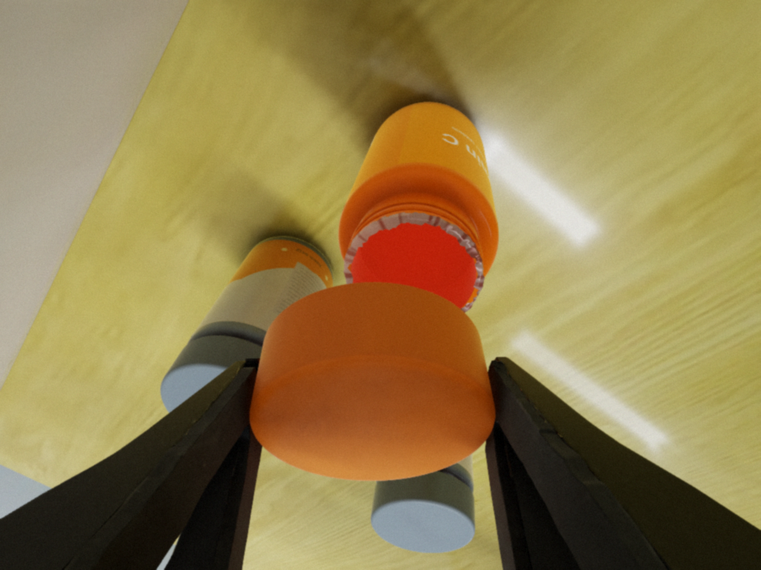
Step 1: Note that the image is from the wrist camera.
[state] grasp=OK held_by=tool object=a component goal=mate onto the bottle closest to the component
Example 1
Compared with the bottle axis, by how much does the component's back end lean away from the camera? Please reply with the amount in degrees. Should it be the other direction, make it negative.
7

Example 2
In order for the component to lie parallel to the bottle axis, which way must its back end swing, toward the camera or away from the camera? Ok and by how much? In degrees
Toward, 7°

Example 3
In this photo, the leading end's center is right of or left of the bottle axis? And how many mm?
Left, 6.9 mm

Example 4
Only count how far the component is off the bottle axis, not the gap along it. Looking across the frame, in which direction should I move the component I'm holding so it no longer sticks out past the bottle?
To the right.

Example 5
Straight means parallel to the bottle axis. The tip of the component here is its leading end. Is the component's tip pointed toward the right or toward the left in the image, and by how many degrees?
Toward the left, 9°

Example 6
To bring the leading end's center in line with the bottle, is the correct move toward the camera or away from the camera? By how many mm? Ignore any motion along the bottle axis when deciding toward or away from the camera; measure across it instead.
Toward, 2.3 mm

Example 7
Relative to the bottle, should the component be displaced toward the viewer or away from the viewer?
Toward the viewer

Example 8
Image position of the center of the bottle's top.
(412, 277)

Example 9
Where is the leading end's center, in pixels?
(372, 358)

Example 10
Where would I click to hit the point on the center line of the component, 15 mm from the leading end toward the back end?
(373, 417)

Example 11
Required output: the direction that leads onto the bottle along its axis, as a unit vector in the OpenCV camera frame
[0.13, -0.58, 0.80]

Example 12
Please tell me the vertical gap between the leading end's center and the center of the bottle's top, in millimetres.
32.0 mm
